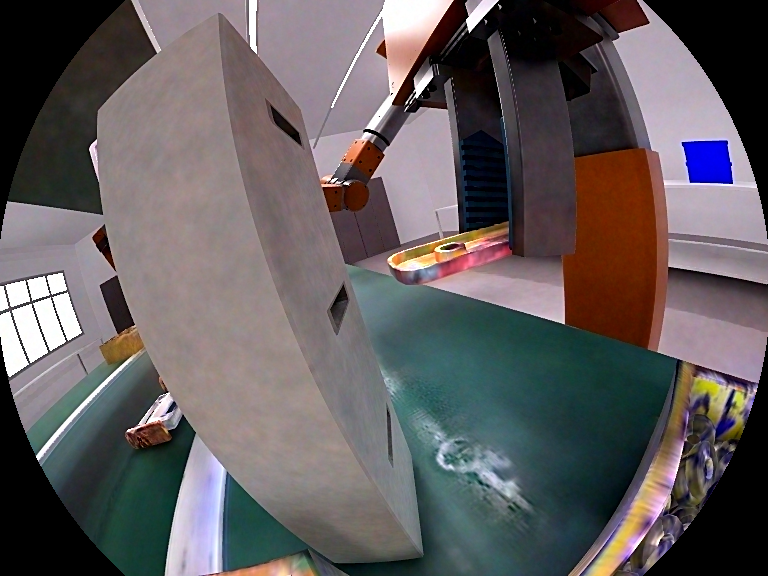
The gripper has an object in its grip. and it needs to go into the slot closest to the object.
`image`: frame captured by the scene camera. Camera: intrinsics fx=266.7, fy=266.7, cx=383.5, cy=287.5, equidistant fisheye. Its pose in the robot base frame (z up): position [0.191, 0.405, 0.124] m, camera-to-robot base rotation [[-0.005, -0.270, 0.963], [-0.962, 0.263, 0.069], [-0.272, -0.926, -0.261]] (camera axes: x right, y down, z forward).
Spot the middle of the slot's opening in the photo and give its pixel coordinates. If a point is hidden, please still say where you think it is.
[340, 303]
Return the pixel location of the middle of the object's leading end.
[392, 272]
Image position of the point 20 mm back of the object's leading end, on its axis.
[451, 254]
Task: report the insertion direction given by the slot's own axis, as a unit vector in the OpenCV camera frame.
[-0.96, 0.27, 0.06]
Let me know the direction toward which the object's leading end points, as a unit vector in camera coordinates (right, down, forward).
[-0.94, 0.31, -0.11]
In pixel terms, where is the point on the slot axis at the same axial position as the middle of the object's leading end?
[396, 288]
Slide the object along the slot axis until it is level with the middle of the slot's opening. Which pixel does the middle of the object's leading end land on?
[340, 287]
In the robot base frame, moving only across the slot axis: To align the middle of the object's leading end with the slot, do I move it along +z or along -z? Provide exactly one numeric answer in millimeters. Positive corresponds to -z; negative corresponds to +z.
3.1
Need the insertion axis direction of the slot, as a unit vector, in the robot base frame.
[-0.01, 1.00, 0.00]
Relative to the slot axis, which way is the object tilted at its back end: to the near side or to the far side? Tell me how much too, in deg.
Far side, 10°
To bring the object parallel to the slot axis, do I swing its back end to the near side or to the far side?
Near side
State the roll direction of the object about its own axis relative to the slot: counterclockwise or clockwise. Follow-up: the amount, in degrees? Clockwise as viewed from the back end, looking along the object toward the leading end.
Counterclockwise, 6°
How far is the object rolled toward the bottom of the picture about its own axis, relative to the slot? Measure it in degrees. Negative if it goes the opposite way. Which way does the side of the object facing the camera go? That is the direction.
6
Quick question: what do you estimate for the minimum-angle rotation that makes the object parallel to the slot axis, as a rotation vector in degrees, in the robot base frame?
[0, 0, -10]
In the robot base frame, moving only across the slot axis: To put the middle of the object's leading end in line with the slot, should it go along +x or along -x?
-x
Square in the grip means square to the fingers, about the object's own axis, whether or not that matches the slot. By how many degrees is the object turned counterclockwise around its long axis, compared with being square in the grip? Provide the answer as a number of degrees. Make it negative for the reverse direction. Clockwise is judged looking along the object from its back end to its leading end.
5
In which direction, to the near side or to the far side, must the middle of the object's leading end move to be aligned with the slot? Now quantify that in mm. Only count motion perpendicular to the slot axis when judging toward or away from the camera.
Near side, 6.3 mm
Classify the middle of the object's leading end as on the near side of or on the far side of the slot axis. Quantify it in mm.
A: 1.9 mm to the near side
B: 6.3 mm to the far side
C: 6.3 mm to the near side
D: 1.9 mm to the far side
B
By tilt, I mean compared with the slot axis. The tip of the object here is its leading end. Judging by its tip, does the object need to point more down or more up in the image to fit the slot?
up
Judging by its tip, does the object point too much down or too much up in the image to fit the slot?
down
